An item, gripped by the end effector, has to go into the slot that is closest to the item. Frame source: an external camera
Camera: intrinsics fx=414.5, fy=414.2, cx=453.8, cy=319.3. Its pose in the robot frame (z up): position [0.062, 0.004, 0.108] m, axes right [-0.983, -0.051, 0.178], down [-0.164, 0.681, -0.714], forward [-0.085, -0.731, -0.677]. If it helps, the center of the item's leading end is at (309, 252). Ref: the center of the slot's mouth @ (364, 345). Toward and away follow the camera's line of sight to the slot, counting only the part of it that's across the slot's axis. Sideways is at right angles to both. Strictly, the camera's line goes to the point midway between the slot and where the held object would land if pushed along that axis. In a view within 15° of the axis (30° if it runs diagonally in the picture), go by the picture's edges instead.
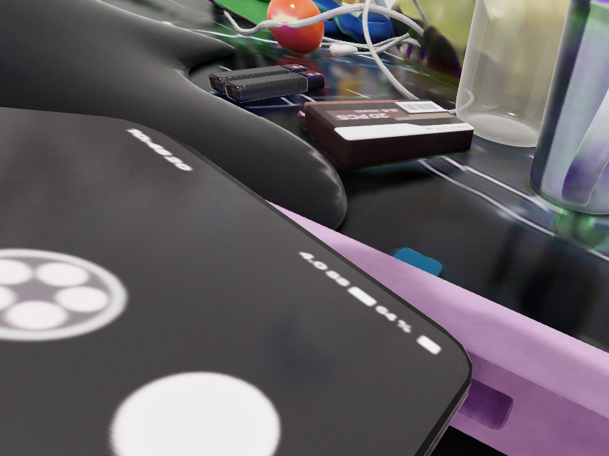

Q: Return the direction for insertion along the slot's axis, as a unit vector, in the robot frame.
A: [-0.36, -0.88, -0.30]

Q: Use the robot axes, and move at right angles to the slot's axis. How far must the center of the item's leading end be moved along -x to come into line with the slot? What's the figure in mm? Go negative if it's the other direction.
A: +2.7

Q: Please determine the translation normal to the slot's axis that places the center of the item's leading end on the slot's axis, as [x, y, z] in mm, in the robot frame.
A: [-2.7, 9.2, -23.8]

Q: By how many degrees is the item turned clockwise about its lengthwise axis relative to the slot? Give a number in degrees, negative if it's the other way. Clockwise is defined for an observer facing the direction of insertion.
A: +12

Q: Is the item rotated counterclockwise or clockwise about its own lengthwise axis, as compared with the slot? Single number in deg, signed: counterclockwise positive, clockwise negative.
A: -12

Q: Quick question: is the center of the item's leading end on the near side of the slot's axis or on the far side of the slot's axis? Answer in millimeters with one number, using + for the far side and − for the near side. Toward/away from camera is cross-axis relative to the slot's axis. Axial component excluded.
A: -14.1

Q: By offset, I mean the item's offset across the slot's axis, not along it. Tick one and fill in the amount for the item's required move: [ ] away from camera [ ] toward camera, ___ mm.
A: Away from camera, 14.1 mm

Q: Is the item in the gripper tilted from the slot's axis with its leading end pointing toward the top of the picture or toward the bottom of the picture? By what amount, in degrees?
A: 0 degrees
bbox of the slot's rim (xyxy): [240, 267, 512, 429]
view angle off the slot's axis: 40 degrees
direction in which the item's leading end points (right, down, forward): [0.34, -0.33, 0.88]
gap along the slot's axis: 18.0 mm
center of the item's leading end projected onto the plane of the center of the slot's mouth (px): (364, 237)
